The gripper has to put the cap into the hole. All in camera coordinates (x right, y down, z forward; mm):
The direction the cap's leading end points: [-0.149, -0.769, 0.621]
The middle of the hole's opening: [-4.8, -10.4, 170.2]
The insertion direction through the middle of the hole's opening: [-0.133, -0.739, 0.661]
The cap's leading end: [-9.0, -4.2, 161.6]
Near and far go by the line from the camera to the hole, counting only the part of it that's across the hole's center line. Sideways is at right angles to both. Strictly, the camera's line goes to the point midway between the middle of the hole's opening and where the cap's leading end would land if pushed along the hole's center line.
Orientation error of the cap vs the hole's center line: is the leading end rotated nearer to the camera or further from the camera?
Nearer
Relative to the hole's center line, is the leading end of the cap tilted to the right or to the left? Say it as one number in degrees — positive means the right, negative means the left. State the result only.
-1
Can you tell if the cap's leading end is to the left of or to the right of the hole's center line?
Left
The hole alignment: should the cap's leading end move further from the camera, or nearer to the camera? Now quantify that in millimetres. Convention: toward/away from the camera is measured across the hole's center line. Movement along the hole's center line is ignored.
2.8 mm further
